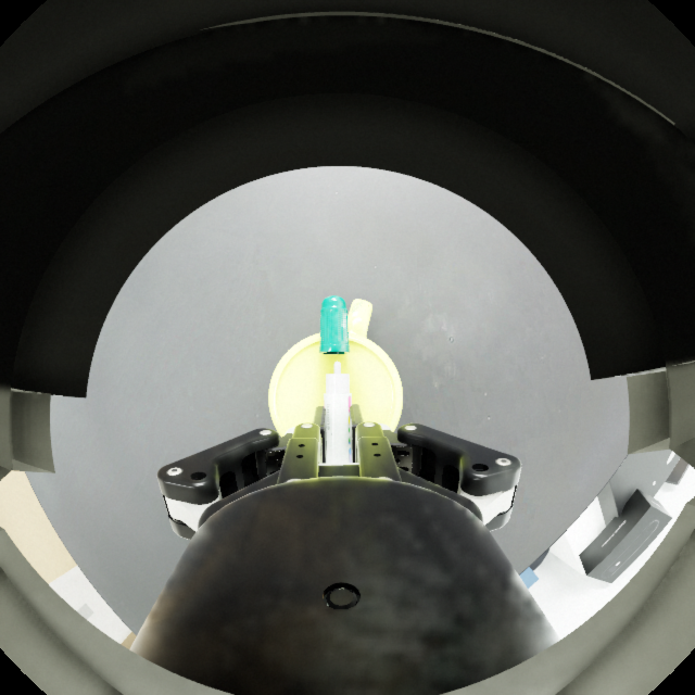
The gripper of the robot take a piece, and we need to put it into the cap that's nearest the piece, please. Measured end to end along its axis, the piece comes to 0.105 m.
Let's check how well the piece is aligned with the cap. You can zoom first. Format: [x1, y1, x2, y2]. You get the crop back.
[260, 330, 380, 450]
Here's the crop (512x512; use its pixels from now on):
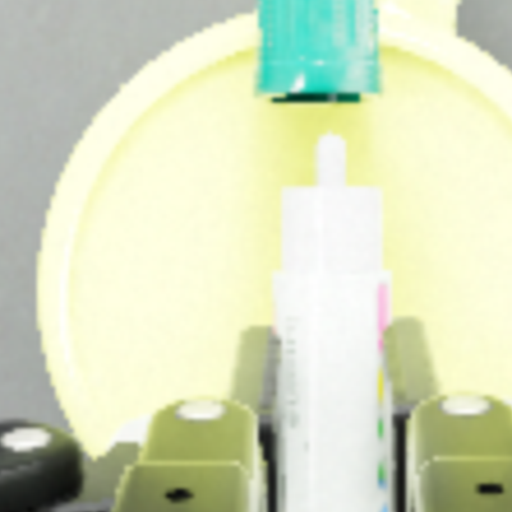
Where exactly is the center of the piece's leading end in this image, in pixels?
(331, 133)
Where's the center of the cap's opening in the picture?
(318, 98)
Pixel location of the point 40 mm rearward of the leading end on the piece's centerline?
(336, 427)
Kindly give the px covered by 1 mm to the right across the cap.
7.2
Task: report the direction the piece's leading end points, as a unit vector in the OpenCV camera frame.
[-0.02, -0.99, 0.11]
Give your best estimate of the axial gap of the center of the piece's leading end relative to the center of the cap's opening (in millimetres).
5 mm
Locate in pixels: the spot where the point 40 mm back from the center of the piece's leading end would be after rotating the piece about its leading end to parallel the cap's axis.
(336, 427)
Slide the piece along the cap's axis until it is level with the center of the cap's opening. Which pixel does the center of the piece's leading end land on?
(330, 97)
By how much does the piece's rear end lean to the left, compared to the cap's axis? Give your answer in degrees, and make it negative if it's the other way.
0.2
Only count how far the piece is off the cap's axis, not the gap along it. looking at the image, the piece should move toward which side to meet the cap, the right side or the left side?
the left side
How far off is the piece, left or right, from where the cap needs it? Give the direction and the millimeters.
2 mm right
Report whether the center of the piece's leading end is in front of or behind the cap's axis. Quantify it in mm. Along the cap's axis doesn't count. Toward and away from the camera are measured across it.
Unclear from this view: somewhere between 15 mm in front and 12 mm behind. I'd look again from closer, or from another side.
